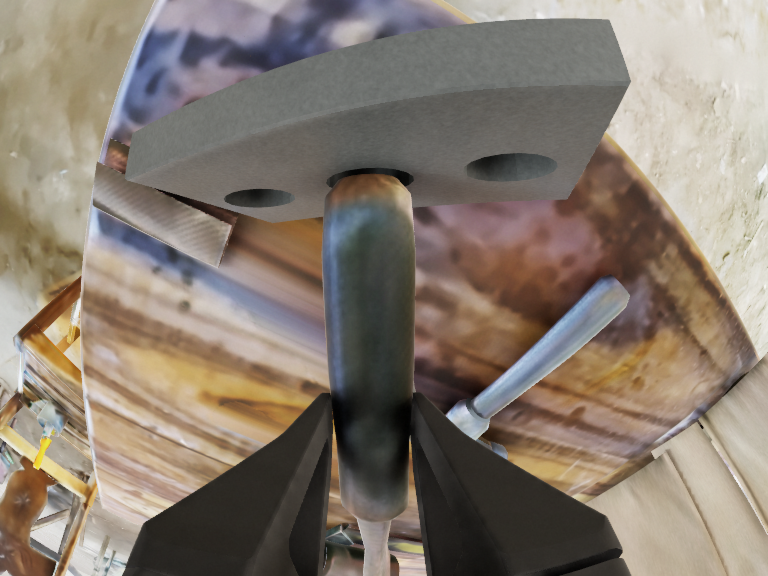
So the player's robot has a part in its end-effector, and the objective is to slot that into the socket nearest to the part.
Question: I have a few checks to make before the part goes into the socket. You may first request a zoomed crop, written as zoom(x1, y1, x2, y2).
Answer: zoom(180, 80, 620, 520)
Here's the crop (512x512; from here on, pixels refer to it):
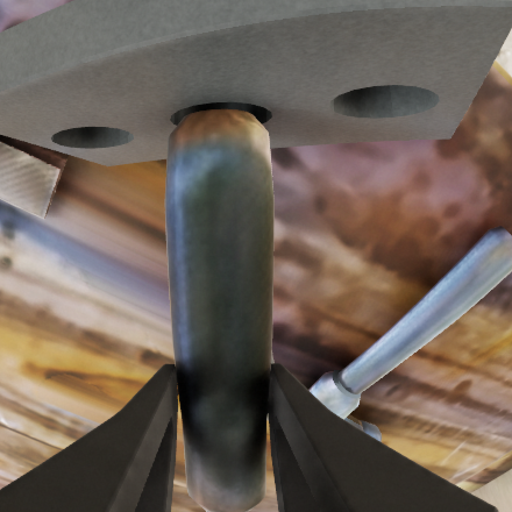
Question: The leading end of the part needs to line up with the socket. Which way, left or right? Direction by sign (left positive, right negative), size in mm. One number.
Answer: -1
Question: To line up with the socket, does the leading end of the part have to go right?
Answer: yes
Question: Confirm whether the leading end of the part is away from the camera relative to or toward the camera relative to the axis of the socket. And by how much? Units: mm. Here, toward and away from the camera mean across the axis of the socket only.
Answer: toward, 3 mm
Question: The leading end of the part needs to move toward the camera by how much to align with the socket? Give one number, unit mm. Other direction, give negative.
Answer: -3
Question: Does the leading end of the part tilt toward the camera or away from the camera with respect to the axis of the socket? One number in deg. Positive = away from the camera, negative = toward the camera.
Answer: -3
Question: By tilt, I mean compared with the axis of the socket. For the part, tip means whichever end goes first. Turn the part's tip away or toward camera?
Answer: away
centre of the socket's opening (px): (220, 118)
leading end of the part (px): (217, 118)
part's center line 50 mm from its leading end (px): (221, 308)
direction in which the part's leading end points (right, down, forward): [-0.02, -1.00, -0.02]
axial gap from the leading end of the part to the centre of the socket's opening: 1 mm
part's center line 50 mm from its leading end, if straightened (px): (219, 310)
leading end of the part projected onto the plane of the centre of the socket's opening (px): (217, 114)
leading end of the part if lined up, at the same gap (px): (220, 121)
